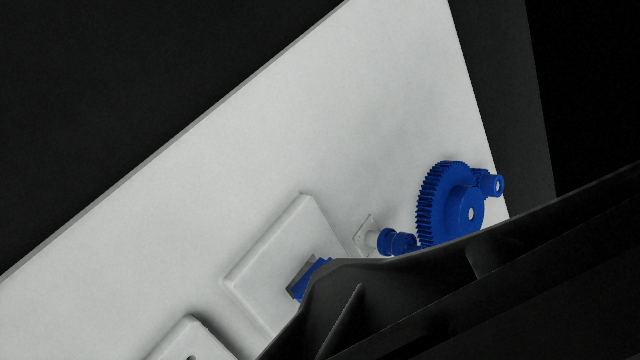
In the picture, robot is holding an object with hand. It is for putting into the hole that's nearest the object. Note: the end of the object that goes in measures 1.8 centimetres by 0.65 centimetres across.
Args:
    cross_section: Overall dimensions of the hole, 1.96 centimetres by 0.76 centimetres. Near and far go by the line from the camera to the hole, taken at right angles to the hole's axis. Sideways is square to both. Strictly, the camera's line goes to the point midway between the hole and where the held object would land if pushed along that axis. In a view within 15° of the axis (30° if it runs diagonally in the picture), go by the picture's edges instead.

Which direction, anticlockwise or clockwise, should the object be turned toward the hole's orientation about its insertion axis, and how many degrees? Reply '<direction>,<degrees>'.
clockwise,3
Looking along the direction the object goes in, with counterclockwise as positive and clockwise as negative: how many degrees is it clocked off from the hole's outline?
3°
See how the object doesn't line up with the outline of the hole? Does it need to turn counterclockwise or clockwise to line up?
clockwise
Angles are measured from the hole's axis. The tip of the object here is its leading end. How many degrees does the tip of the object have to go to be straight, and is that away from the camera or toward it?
20°, toward the camera
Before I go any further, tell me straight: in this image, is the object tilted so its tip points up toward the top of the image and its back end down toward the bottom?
Yes
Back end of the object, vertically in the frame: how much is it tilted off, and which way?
6°, down
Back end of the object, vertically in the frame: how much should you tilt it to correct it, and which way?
6°, up
